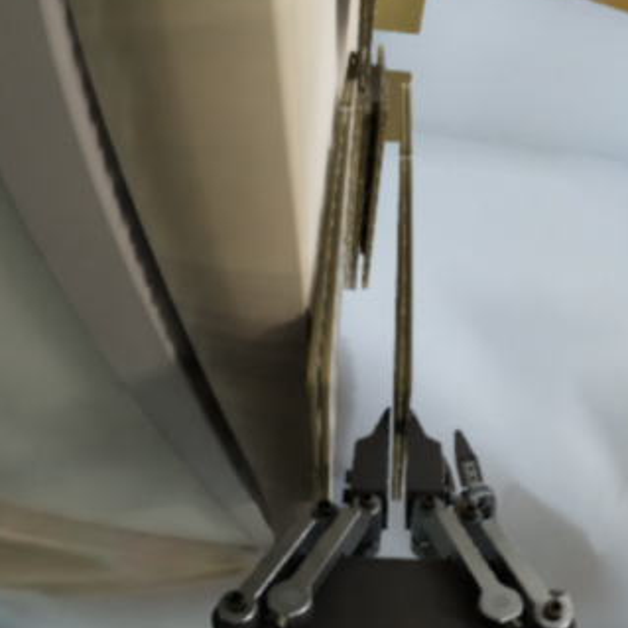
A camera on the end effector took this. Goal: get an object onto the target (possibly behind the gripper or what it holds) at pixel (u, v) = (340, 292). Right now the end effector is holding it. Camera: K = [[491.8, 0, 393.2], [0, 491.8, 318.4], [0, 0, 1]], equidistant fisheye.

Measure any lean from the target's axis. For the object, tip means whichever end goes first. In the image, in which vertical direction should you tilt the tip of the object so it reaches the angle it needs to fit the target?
Up
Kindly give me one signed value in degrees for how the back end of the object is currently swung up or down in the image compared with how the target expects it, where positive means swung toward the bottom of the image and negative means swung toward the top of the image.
-2°
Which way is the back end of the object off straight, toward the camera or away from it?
Toward the camera, by 6°.
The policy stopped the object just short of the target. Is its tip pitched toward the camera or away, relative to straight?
Its tip is pitched away from the camera.
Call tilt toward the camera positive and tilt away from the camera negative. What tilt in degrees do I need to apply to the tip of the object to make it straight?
+6°
